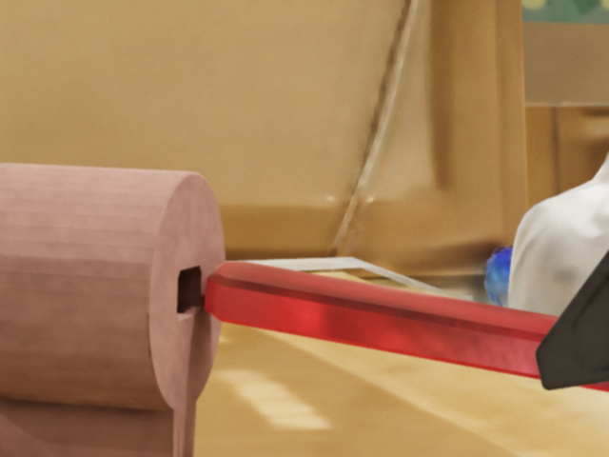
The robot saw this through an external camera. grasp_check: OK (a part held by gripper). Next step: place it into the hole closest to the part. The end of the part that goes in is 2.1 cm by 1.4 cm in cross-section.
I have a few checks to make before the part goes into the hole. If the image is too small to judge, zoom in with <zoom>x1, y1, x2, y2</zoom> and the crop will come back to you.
<zoom>100, 127, 430, 457</zoom>
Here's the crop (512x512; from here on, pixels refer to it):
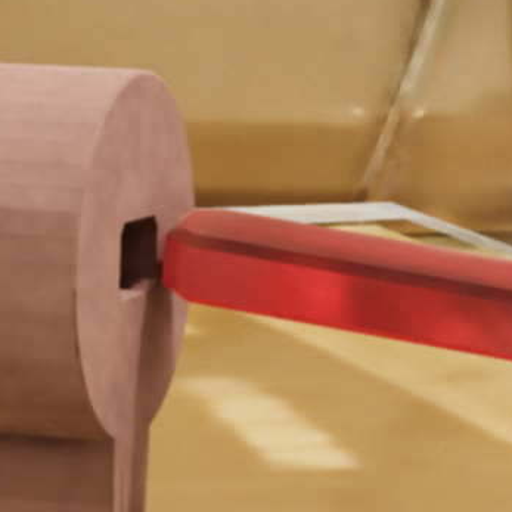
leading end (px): [173, 249]
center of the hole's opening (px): [138, 257]
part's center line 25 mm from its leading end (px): [296, 271]
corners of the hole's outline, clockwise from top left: [121, 223], [157, 214], [155, 289], [119, 302]
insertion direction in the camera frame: [-0.96, -0.05, 0.26]
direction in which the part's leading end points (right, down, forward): [-0.96, -0.17, 0.24]
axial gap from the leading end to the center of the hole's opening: 2 mm
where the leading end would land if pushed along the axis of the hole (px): [162, 248]
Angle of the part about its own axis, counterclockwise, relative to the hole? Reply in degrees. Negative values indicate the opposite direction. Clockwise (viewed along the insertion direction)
12.2
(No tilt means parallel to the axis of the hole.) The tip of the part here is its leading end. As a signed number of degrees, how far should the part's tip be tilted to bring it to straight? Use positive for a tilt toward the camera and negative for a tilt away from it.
-1.7°
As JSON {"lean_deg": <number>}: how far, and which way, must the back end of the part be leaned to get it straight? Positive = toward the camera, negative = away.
{"lean_deg": 1.7}
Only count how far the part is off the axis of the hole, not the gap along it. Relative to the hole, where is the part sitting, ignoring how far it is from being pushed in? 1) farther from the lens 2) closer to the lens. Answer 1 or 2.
1
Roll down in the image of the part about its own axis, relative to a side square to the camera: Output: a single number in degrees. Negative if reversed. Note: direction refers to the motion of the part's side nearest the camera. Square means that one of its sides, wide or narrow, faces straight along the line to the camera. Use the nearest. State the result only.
20.6
